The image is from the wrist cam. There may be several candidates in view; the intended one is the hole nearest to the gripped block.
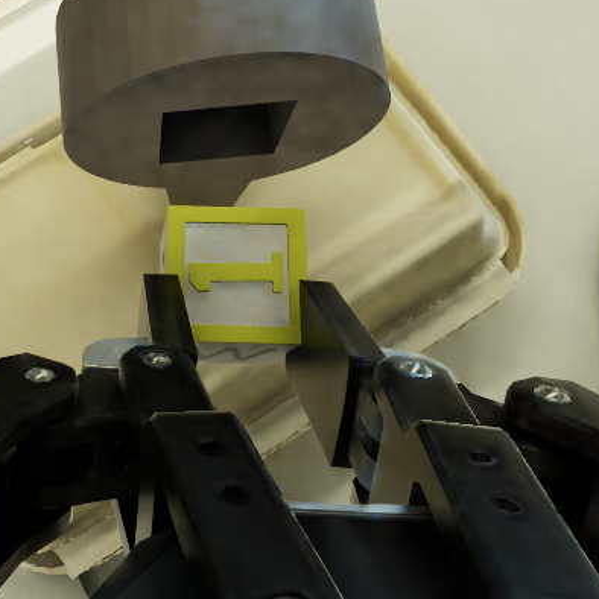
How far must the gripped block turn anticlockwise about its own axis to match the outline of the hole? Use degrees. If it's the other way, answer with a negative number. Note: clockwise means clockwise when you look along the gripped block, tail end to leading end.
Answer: 2

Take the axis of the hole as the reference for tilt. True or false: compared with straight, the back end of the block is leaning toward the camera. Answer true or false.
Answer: true

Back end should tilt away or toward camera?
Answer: away

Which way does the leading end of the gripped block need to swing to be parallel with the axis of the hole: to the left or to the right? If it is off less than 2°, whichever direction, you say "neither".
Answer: Left

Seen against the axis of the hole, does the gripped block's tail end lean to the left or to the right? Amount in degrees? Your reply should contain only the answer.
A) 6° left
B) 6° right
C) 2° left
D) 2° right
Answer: A

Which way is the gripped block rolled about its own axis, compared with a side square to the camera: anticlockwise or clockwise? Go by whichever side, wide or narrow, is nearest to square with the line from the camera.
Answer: Clockwise

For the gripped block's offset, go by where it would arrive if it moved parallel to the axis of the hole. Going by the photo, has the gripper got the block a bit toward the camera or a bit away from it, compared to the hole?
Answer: A bit toward the camera, 13 mm.

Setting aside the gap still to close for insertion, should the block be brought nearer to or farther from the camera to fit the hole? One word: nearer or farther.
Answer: farther

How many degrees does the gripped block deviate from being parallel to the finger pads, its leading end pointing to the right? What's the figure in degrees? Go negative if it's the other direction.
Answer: 0

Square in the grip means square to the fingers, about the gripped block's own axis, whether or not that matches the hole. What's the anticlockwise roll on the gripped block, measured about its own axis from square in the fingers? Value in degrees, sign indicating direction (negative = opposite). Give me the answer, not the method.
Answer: 3
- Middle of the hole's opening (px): [222, 134]
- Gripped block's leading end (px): [226, 228]
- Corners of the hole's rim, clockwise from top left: [162, 112], [297, 99], [273, 153], [158, 164]
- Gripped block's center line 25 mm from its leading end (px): [226, 335]
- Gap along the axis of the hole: 28 mm
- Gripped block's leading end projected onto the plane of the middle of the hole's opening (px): [212, 114]
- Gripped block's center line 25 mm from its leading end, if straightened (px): [238, 335]
